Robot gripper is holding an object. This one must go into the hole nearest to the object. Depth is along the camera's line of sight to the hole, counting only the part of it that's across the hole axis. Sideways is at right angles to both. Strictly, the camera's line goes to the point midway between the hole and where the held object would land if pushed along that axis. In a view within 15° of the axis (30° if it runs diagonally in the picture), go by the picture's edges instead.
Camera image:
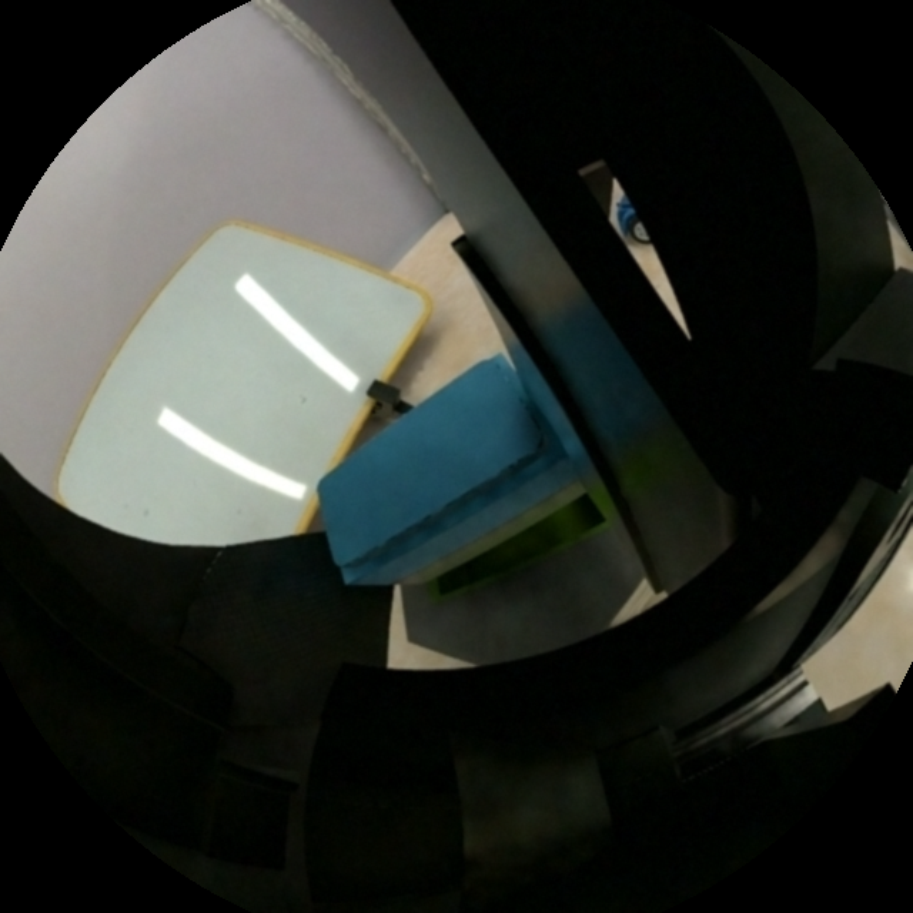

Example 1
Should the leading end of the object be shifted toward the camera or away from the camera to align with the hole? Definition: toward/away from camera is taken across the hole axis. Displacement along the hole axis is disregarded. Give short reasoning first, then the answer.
Leading end at (480, 501), hole at (506, 523)
Gap along the axis ≈ 13.4 mm
Pushed straight in, it lands at (497, 515)
Its miss has a component of 11.1 px away from the camera
Scale that way ≈ 2.31 px/mm
Offset = 11.1 / 2.31 = 4.8 mm
So: toward
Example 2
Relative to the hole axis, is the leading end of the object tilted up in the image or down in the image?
up
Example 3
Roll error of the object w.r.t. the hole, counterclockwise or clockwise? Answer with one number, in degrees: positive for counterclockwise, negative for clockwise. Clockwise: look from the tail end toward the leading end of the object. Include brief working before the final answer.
Across its leading end, its midline runs from (407, 544) to (562, 450)
Matched to the hole, that would run from (405, 538) to (566, 456)
So it's rolled about 4° counterclockwise
So: +4
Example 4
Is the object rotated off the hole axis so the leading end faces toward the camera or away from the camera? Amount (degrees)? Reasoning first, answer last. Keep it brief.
Leading end at (480, 501)
30 mm back along its center line: (436, 480)
If it were straight, that would be at (427, 457)
The difference has a component of 18.4 px toward the camera
At about 2.54 px/mm, that's 18.4 / 2.54 = 7.2 mm
Its tail end leans asin(7.2 / 30) = 14° that way, so its leading end points away from the camera
So: 14° away
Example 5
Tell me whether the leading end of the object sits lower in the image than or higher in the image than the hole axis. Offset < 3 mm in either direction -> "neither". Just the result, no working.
neither
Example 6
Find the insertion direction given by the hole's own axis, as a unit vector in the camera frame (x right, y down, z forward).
[0.53, 0.49, 0.69]
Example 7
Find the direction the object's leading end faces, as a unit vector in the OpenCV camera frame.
[0.44, 0.29, 0.85]
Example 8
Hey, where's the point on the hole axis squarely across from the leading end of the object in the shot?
(488, 509)
